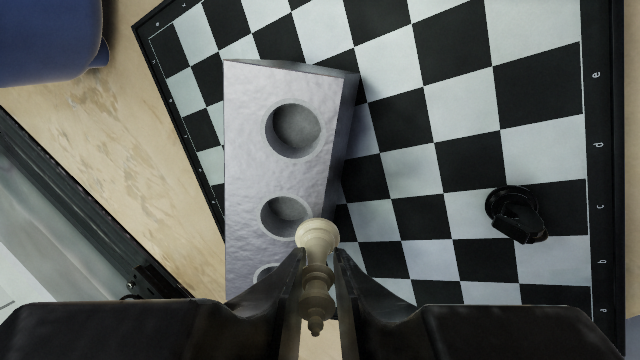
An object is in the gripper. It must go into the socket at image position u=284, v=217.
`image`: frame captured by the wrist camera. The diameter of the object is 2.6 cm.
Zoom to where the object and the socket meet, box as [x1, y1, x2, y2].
[220, 160, 420, 360]
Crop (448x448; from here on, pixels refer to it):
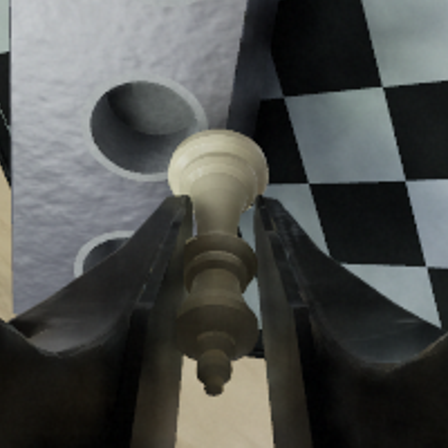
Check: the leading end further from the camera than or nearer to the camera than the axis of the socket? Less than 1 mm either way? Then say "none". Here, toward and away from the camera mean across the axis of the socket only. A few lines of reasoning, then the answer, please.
Leading end at (218, 169), socket at (144, 129)
Gap along the axis ≈ 3.9 mm
Pushed straight in, it lands at (219, 160)
Its miss has a component of 18.0 px further from the camera
Scale that way ≈ 3.13 px/mm
Offset = 18.0 / 3.13 = 5.8 mm
Answer: further
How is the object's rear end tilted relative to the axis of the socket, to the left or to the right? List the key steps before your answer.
Leading end at (218, 169)
50 mm back along its center line: (214, 334)
If it were straight, that would be at (206, 330)
The difference has a component of 9.1 px to the right
At about 5.3 px/mm, that's 9.1 / 5.3 = 1.7 mm
Its rear end leans asin(1.7 / 50) = 2° that way, so its leading end points to the left
Answer: right
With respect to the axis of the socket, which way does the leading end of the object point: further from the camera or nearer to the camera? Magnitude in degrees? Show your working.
If it were straight, the object would be seen about 37° from end-on
It's seen about 38° from end-on
Its rear end leans 38 - 37 = 1° further from the camera, so its leading end points nearer to the camera
Answer: 1° nearer
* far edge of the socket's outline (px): (138, 173)
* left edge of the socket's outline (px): (90, 120)
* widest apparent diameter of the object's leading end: 98 px
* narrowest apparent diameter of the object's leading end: 79 px
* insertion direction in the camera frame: [0.04, -0.42, 0.91]
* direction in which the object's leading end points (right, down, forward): [0.01, -0.44, 0.90]
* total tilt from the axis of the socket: 2°
